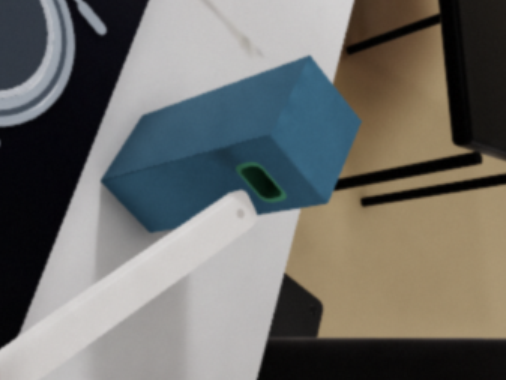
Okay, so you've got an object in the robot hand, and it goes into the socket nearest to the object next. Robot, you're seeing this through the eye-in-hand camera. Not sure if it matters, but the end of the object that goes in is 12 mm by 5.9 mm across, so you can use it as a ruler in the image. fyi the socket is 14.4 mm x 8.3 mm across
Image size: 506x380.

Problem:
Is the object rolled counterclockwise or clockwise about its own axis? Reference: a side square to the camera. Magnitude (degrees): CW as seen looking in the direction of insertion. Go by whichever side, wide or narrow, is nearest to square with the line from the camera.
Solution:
18.6° clockwise
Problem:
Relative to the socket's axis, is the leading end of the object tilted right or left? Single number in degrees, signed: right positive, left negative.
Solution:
21.7
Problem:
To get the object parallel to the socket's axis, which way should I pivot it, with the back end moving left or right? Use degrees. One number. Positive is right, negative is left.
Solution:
21.7
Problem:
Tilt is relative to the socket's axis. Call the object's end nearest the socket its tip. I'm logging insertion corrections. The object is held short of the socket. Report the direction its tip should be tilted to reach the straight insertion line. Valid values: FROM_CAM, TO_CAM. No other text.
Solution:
TO_CAM
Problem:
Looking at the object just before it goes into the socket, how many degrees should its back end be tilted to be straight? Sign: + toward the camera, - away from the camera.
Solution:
-8.0°
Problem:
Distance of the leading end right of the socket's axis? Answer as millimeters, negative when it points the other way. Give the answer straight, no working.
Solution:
0
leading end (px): (248, 204)
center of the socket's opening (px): (261, 182)
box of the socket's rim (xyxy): [240, 166, 281, 198]
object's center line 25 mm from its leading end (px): (193, 242)
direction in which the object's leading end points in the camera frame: [0.76, -0.41, 0.50]
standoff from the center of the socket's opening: 10 mm
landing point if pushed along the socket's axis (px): (259, 181)
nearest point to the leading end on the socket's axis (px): (250, 205)
